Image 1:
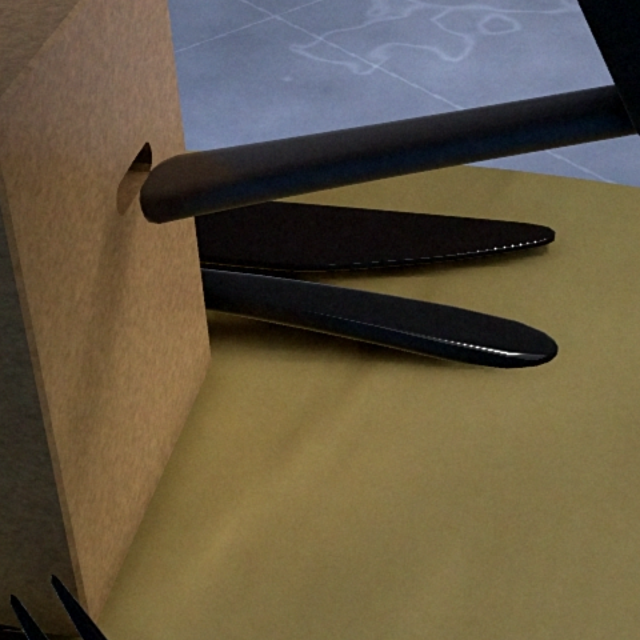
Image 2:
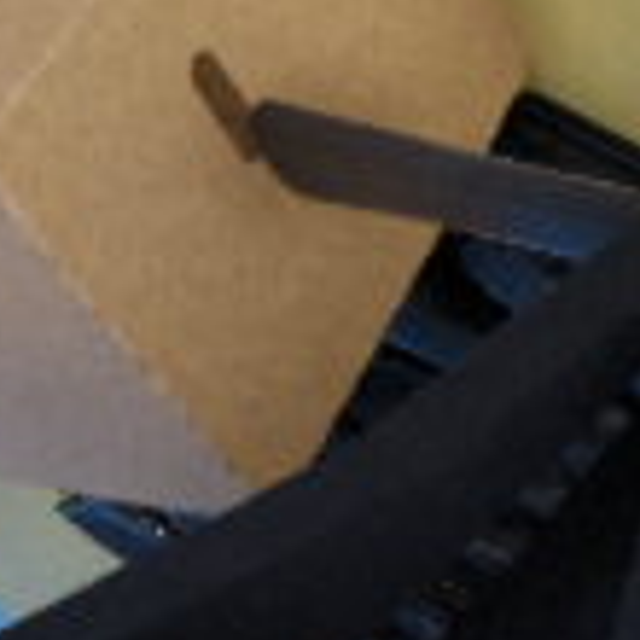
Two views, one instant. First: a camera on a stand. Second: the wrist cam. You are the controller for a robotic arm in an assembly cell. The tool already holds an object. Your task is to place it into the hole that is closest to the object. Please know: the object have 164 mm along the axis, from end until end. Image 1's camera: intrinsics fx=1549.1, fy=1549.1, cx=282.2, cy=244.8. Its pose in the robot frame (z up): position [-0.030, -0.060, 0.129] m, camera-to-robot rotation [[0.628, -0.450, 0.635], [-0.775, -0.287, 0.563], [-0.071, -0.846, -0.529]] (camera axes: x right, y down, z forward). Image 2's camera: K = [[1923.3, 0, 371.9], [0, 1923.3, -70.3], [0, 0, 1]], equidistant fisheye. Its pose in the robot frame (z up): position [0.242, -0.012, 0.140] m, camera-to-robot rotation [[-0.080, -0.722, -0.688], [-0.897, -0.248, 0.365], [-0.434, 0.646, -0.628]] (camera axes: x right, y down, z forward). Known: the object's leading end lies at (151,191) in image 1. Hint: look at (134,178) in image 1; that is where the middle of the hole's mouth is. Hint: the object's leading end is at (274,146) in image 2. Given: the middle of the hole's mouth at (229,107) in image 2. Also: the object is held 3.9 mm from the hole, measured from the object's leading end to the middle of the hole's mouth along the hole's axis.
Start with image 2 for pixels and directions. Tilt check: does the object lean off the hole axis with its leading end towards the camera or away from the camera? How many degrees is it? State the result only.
10 deg away
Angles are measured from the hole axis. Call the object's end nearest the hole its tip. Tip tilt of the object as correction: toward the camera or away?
As correction, the tip should be tilted 10° toward the camera.
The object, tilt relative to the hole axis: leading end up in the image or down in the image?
Up
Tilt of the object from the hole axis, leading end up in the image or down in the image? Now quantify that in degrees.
9 deg up
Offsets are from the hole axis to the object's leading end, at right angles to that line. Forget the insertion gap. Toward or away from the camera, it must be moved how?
Toward the camera
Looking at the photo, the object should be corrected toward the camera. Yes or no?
Yes
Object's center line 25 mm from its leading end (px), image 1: (336,159)
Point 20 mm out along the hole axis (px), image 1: (284,186)
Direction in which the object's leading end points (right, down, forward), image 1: [-0.93, 0.14, 0.35]
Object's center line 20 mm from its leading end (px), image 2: (398,176)
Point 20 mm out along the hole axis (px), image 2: (374,100)
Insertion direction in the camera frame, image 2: [-0.77, 0.09, 0.63]
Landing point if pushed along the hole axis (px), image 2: (247,146)
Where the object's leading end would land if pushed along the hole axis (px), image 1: (121,189)
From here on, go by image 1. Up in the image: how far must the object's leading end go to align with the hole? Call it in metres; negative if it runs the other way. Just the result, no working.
0.002
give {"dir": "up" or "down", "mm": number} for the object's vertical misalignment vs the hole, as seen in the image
{"dir": "down", "mm": 2}
